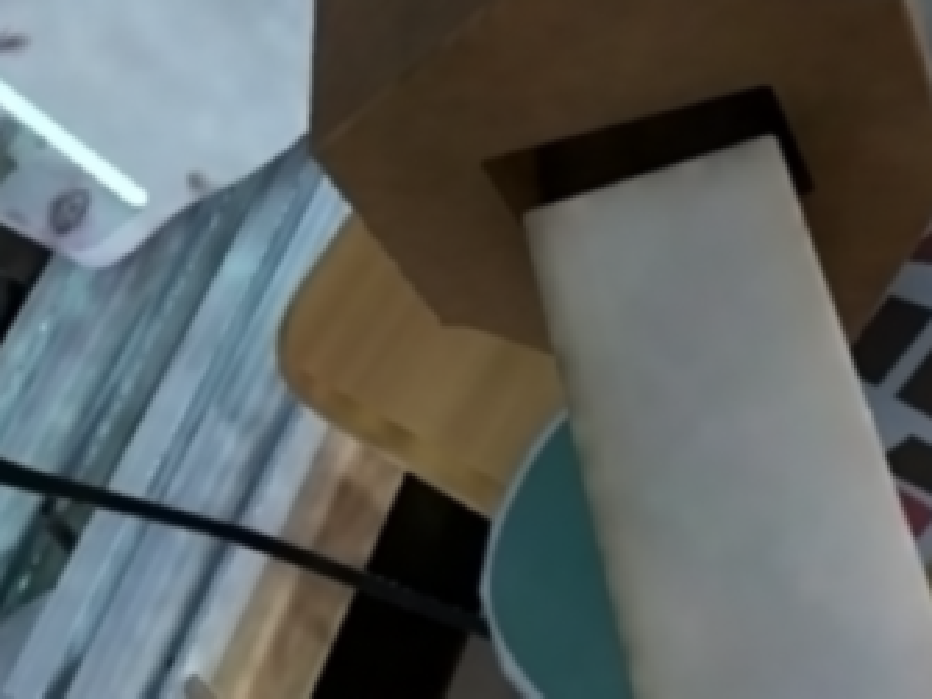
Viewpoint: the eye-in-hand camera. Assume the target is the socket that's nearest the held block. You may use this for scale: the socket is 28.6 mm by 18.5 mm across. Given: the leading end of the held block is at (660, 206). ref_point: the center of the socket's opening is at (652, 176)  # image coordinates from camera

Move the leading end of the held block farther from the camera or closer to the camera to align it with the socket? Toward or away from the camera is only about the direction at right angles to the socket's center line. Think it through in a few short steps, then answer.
Leading end at (660, 206), socket at (652, 176)
Gap along the axis ≈ 4.9 mm
Pushed straight in, it lands at (655, 163)
Its miss has a component of 12.9 px closer to the camera
Scale that way ≈ 6.17 px/mm
Offset = 12.9 / 6.17 = 2.1 mm
So: farther
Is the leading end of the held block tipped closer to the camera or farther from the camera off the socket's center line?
closer
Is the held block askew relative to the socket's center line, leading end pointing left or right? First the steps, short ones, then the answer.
Leading end at (660, 206)
30 mm back along its center line: (747, 510)
If it were straight, that would be at (694, 506)
The difference has a component of 52.9 px right
At about 12.02 px/mm, that's 52.9 / 12.02 = 4.4 mm
Its rear end leans asin(4.4 / 30) = 8° that way, so its leading end points left
So: left
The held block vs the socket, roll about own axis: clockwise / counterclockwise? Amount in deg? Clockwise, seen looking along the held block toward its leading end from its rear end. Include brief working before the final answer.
Across its leading end, its midline runs from (537, 245) to (783, 166)
Matched to the socket, that would run from (540, 251) to (781, 160)
So it's rolled about 6° clockwise
So: clockwise, 6°
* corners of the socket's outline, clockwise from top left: (478, 160), (770, 83), (816, 191), (543, 261)
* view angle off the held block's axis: 61°
